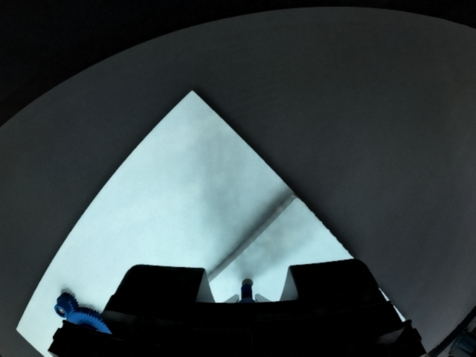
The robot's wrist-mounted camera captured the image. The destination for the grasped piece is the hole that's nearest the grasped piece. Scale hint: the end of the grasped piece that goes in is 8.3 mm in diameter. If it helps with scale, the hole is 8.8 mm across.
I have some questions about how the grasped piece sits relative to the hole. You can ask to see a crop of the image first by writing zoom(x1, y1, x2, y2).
zoom(210, 250, 310, 350)
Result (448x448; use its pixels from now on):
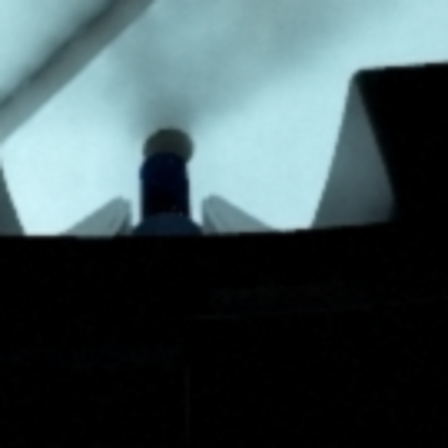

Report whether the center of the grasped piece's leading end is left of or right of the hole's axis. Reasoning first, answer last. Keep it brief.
Leading end at [163, 169], hole at [168, 150]
Gap along the axis ≈ 3.5 mm
Pushed straight in, it lands at [160, 159]
Its miss has a component of 10.0 px left
Scale that way ≈ 5.67 px/mm
Offset = 10.0 / 5.67 = 1.8 mm
=> Left

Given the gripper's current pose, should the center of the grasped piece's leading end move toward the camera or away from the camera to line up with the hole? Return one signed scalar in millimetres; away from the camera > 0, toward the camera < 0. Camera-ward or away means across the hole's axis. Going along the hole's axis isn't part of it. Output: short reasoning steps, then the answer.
Leading end at [163, 169], hole at [168, 150]
Gap along the axis ≈ 3.5 mm
Pushed straight in, it lands at [160, 159]
Its miss has a component of 6.2 px away from the camera
Scale that way ≈ 4.64 px/mm
Offset = 6.2 / 4.64 = 1.3 mm
=> -1.3

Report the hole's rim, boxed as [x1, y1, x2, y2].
[143, 128, 194, 171]

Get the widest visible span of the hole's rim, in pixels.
51 px

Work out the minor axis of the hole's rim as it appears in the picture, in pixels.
41 px

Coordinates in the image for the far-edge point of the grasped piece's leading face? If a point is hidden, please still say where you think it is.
[169, 187]

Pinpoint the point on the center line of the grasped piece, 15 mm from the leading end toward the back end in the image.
[165, 221]

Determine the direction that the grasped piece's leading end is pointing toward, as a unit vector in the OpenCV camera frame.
[0.01, -0.16, 0.99]

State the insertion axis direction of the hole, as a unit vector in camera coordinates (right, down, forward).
[-0.11, -0.08, 0.99]
